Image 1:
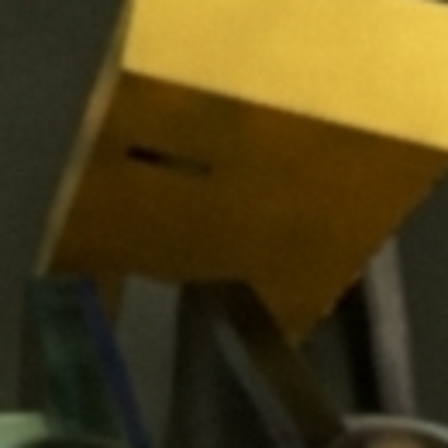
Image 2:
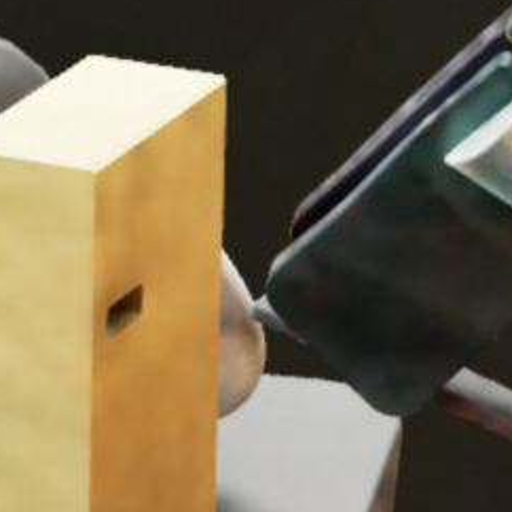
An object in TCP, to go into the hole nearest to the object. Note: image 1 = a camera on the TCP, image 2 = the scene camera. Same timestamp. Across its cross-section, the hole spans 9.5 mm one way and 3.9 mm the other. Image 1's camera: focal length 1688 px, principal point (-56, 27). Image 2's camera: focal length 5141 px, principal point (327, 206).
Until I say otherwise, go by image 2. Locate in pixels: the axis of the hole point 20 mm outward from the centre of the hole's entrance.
(296, 342)

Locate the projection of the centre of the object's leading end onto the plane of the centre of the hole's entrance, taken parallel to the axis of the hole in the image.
(129, 276)

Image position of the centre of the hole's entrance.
(124, 312)

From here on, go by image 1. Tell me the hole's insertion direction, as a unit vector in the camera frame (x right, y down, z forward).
[0.23, -0.85, 0.48]

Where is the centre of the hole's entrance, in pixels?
(168, 161)

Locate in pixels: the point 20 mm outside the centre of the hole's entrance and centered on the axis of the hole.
(136, 328)

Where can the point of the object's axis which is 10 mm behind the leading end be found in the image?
(141, 375)

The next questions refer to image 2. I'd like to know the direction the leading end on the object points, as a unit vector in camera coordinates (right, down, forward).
[-0.89, -0.40, 0.22]

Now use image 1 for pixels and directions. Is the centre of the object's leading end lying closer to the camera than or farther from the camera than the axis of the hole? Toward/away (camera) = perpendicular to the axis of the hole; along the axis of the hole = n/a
Closer

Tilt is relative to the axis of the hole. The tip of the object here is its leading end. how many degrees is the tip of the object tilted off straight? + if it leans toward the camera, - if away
+16°

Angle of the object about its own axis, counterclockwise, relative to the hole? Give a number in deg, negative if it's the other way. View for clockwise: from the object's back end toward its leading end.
-2

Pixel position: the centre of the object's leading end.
(160, 280)

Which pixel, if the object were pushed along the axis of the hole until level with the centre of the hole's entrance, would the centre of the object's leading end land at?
(184, 149)

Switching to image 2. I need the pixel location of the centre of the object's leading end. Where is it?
(262, 299)

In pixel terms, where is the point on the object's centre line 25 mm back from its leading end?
(472, 396)
